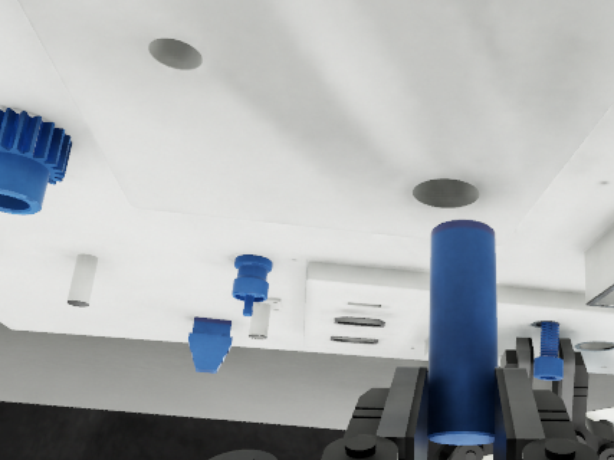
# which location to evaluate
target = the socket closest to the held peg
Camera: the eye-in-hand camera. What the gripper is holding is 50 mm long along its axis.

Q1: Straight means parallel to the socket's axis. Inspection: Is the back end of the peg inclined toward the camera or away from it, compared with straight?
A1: The back end is inclined 3° toward the camera.
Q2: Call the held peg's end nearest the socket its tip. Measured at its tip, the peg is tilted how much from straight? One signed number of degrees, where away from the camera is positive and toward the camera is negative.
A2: +3°
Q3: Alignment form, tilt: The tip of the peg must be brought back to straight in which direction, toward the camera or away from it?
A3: The tip must be brought back 3° toward the camera.
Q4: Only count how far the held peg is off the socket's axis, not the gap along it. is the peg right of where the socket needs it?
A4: yes
